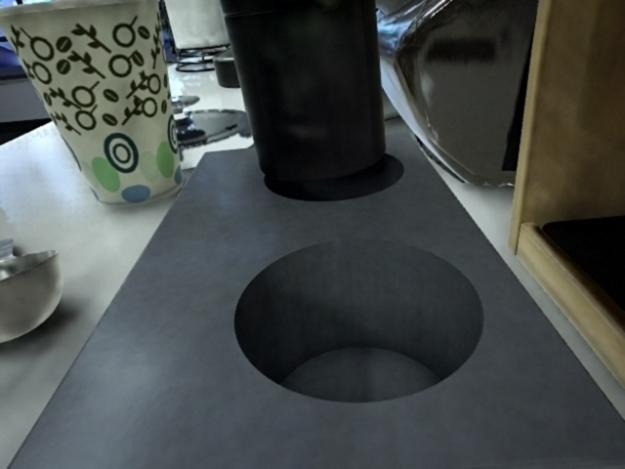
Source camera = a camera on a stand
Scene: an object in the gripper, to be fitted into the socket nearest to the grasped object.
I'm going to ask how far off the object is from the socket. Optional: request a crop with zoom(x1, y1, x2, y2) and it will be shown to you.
zoom(170, 0, 510, 340)
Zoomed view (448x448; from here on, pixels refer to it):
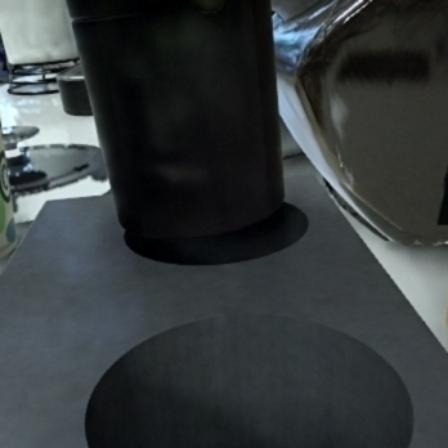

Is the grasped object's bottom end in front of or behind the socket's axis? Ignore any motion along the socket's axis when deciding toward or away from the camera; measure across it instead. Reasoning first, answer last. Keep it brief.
Leading end at (200, 205), socket at (215, 225)
Gap along the axis ≈ 3.9 mm
Pushed straight in, it lands at (202, 219)
Its miss has a component of 7.3 px away from the viewer
Scale that way ≈ 1.42 px/mm
Offset = 7.3 / 1.42 = 5.1 mm
Answer: Behind

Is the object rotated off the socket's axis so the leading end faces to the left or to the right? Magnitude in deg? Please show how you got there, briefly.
Leading end at (200, 205)
30 mm back along its center line: (181, 81)
If it were straight, that would be at (189, 80)
The difference has a component of 8.2 px to the left
At about 4.35 px/mm, that's 8.2 / 4.35 = 1.9 mm
Its top leans asin(1.9 / 30) = 4° that way, so its leading end points to the right
Answer: 4 deg right

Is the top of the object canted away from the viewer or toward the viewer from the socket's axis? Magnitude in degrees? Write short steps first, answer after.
If it were straight, the object would be seen about 71° from end-on
It's seen about 70° from end-on
Its top leans 71 - 70 = 1° toward the viewer, so its leading end points away from the viewer
Answer: 1 deg toward
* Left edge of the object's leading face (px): (119, 217)
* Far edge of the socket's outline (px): (211, 196)
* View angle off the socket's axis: 69 deg
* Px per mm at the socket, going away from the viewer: 1.5
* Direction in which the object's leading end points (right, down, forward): [0.16, 0.85, 0.51]
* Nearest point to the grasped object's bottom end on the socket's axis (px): (213, 210)
